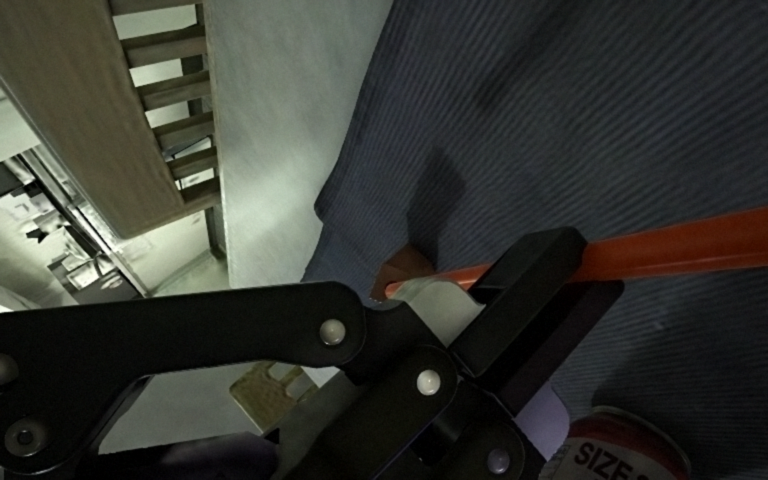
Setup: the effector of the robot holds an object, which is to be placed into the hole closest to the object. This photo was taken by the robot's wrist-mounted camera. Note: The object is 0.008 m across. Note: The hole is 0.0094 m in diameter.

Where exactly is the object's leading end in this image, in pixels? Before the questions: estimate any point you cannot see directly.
[392, 292]

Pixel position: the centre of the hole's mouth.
[392, 289]

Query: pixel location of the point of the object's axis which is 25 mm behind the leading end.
[411, 289]

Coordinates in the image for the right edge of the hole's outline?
[401, 289]

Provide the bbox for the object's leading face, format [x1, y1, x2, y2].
[385, 283, 400, 300]

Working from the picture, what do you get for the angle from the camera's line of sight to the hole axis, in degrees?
1.8

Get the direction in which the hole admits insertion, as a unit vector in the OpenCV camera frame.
[0.02, 0.08, 1.00]

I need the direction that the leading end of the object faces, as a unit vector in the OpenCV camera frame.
[-0.30, 0.16, 0.94]

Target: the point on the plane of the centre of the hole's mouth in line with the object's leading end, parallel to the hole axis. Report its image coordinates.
[392, 289]

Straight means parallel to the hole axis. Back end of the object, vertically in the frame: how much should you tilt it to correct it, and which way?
4.7°, down

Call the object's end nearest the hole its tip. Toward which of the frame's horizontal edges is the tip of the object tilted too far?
Toward the bottom edge

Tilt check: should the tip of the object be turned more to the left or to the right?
right

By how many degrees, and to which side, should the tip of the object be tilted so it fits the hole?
18.5° to the right
